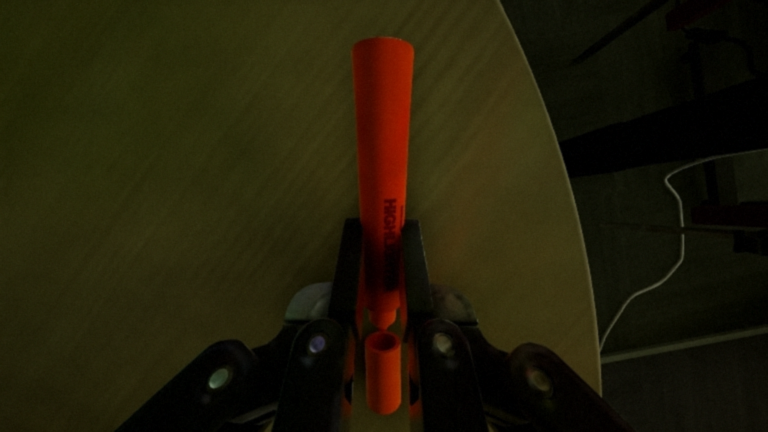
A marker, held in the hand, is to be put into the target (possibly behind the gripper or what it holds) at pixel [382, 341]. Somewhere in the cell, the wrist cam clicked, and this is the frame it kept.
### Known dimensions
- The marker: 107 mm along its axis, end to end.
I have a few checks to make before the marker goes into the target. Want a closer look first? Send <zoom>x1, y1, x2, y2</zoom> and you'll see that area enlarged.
<zoom>300, 250, 420, 370</zoom>
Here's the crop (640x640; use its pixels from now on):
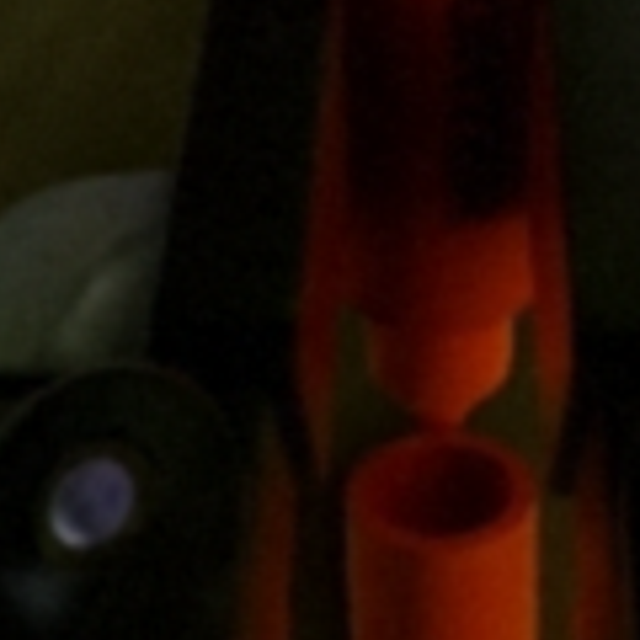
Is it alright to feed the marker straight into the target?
No. Swing the marker's tail end 15° away from the camera, pivoting on its leading end. Then push it straight in.
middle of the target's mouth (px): [440, 487]
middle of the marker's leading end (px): [438, 439]
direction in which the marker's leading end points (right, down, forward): [0.00, 0.95, 0.32]
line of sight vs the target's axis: 57°
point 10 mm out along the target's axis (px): [438, 372]
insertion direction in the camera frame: [0.02, 1.00, 0.07]
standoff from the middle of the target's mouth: 4.0 mm
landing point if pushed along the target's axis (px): [439, 484]
